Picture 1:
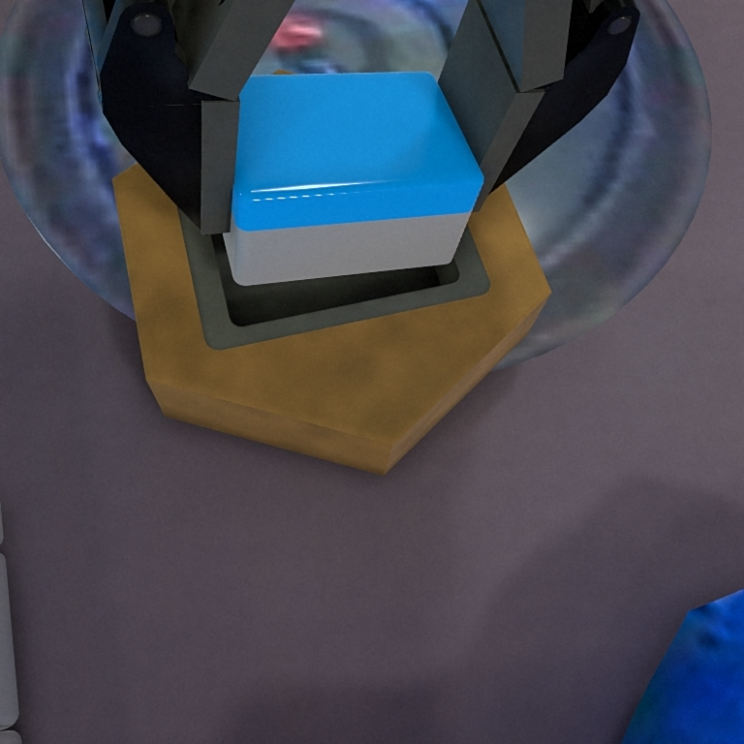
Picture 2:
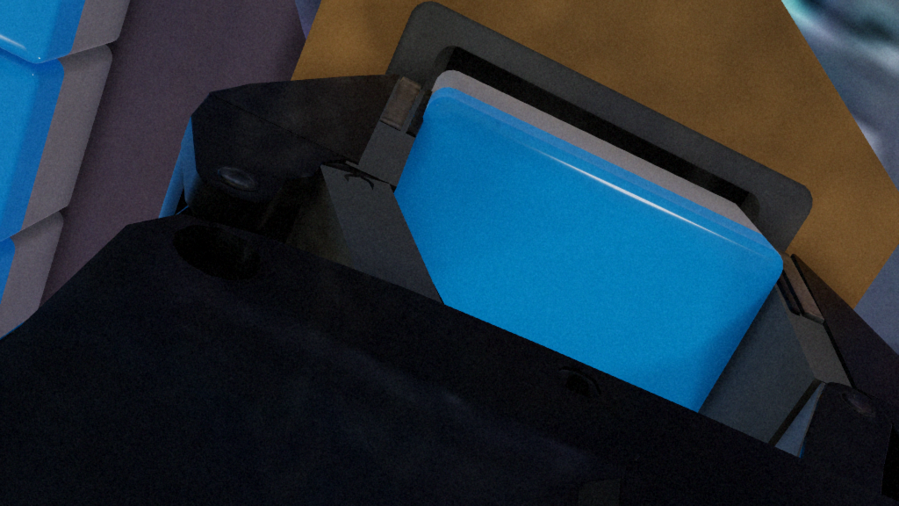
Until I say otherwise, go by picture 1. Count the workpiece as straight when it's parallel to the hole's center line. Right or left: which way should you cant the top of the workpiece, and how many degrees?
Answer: Left, 6.1 degrees

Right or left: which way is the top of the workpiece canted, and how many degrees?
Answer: Right, 6.1 degrees

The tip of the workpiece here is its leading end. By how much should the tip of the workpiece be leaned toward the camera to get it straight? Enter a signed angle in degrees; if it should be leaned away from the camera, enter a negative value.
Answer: -8.3°

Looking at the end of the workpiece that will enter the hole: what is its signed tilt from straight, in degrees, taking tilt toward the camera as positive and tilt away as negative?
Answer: 8.3°

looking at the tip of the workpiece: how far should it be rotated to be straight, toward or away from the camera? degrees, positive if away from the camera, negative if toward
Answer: +8.3°
